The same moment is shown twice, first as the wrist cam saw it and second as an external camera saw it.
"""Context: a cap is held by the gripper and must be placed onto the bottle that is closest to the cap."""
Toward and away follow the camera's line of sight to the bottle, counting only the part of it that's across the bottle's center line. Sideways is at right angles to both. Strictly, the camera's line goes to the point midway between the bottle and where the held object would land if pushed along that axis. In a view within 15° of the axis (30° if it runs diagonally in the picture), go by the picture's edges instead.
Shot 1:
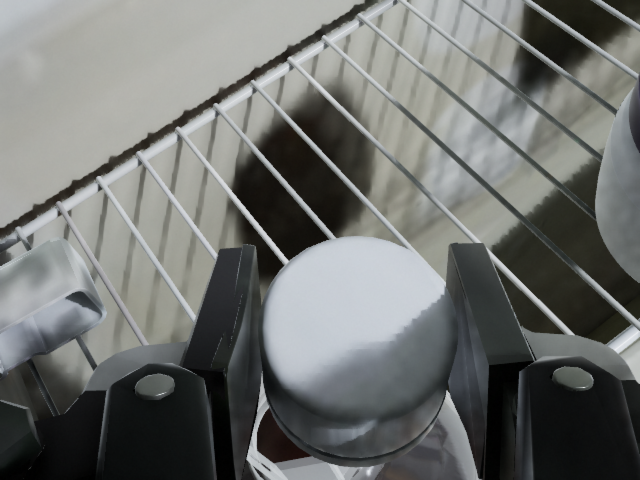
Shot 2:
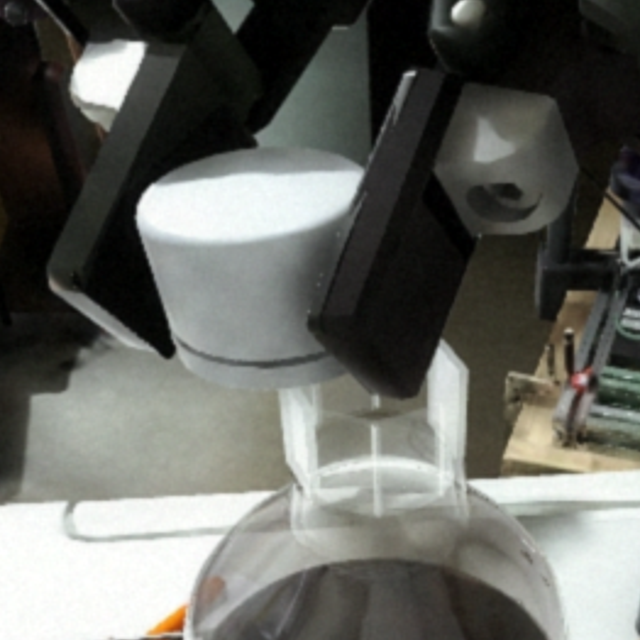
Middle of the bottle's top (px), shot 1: (292, 396)
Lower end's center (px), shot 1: (354, 373)
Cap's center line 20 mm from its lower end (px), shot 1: (353, 322)
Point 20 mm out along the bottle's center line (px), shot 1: (267, 353)
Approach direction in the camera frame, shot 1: [0.17, 0.51, 0.84]
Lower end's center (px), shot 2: (292, 327)
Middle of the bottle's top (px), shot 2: (374, 368)
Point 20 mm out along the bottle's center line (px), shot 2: (369, 242)
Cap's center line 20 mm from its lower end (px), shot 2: (262, 193)
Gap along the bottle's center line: 4 mm
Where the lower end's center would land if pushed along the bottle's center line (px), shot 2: (294, 352)
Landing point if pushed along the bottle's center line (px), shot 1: (357, 382)

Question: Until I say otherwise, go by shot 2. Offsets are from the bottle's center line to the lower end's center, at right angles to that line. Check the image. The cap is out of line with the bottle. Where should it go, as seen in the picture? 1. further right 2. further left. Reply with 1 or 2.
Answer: 1

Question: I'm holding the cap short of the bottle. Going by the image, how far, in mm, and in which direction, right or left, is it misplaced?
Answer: 11 mm, left

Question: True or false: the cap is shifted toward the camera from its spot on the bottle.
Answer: False

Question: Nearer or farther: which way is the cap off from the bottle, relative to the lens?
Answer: Farther

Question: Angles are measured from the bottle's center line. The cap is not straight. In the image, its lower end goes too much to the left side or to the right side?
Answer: right

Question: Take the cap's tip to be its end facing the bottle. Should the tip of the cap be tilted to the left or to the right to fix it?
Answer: The tip should be tilted to the left.
